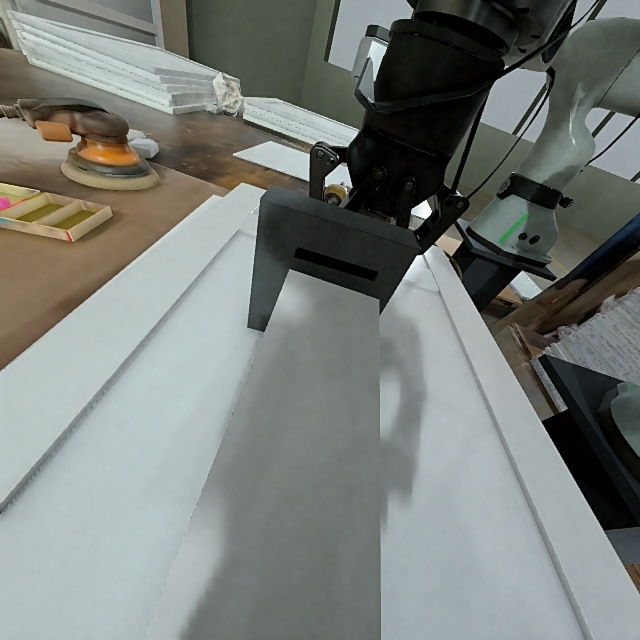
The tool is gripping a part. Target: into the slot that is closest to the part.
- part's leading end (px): (334, 287)

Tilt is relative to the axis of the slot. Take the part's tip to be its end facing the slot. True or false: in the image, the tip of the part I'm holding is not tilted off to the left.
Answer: True

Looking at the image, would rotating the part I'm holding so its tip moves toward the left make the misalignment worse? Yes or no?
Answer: No
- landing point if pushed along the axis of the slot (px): (336, 262)
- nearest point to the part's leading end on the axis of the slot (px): (333, 289)
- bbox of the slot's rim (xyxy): [293, 246, 379, 281]
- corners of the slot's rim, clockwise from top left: (295, 246), (379, 272), (374, 281), (293, 257)

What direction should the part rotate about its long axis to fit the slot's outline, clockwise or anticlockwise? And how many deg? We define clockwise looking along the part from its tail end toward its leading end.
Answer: 2 degrees anticlockwise

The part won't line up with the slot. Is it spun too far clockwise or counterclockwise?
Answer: It's spun 2° too far clockwise.

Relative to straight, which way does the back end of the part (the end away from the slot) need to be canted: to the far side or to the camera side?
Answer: Camera side

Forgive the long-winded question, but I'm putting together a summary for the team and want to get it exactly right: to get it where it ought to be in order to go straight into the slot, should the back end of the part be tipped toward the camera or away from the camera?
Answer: Toward
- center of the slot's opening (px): (336, 264)
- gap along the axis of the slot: 28.5 mm

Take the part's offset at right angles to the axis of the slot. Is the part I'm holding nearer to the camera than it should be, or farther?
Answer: It's nearer than it should be.

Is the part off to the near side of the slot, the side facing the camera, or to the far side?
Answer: near
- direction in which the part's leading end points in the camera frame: [0.16, -0.74, 0.66]
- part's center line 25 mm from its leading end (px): (328, 319)
